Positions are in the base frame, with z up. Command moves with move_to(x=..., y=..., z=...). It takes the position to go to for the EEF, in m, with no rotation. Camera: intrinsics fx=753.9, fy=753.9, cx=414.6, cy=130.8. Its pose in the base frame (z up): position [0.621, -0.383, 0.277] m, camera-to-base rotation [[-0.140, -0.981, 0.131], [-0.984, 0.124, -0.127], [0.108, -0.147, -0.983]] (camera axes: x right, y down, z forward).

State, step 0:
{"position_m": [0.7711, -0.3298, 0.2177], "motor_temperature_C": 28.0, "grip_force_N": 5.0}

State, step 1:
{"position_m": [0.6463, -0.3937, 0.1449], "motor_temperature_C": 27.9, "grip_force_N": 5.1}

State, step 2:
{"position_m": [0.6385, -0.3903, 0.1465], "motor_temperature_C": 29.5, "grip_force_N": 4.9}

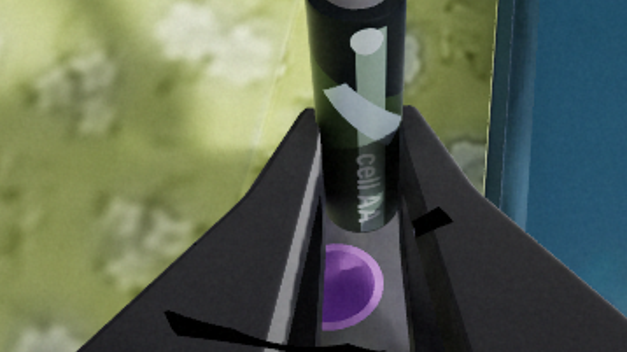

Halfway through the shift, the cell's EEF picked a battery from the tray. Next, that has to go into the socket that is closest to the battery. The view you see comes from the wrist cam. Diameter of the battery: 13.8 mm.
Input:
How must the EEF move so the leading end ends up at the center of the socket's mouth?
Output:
move_to(x=0.6249, y=-0.3833, z=0.1367)
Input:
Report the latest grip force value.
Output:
4.9 N
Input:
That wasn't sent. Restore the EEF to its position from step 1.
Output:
move_to(x=0.6463, y=-0.3937, z=0.1449)
